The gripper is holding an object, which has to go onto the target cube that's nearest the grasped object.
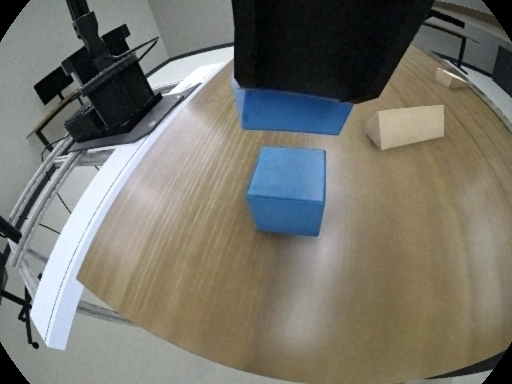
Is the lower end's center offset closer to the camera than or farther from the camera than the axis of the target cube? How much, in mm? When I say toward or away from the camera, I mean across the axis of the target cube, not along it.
1.5 mm closer
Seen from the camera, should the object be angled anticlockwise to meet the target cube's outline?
No
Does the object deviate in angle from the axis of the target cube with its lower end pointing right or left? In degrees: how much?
19.2° left
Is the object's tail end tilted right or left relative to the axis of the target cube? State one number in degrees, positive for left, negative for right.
-19.2
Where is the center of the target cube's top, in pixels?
(288, 169)
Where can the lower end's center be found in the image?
(280, 104)
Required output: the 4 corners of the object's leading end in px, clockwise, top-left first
(231, 82), (305, 89), (339, 137), (239, 131)
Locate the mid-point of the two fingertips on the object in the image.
(293, 71)
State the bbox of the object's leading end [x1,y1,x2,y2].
[231, 82, 339, 137]
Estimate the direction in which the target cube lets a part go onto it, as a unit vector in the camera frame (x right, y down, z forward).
[0.18, 0.60, 0.78]
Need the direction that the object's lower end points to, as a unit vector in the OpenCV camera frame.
[-0.15, 0.59, 0.79]
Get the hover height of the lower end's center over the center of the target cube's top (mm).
30.6
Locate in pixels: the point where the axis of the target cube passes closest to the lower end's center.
(281, 102)
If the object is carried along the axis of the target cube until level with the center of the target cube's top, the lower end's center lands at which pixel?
(288, 172)
